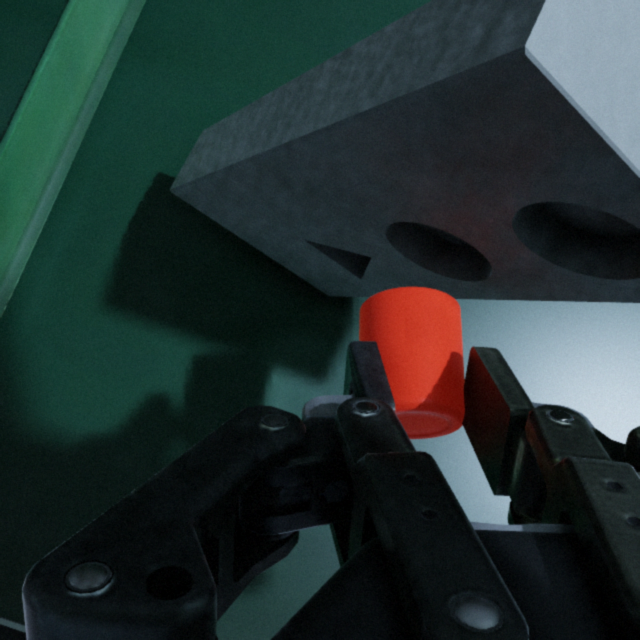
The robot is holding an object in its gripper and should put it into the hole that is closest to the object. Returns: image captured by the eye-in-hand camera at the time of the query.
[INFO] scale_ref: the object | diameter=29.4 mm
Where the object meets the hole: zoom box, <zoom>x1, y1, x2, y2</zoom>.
<zoom>280, 130, 600, 450</zoom>
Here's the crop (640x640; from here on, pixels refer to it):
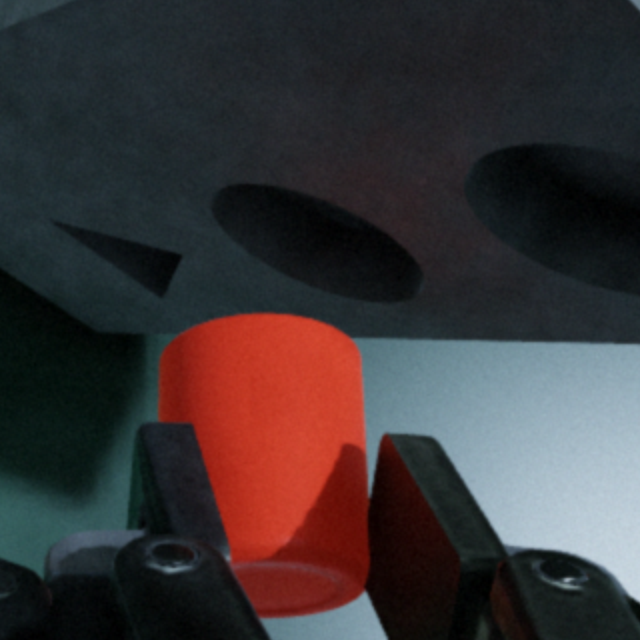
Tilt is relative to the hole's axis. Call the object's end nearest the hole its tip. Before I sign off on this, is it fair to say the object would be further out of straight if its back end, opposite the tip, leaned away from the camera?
No
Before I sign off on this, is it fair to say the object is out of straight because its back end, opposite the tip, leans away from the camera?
No
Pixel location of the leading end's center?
(259, 360)
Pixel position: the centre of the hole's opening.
(315, 246)
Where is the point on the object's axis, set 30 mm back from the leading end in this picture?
(263, 554)
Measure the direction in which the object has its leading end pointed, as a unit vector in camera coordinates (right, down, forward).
[0.04, -0.89, 0.45]
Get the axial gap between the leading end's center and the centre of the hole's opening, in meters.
0.020 m
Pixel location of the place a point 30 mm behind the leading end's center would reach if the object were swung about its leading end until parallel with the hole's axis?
(175, 545)
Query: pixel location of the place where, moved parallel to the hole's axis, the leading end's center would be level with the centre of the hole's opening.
(311, 246)
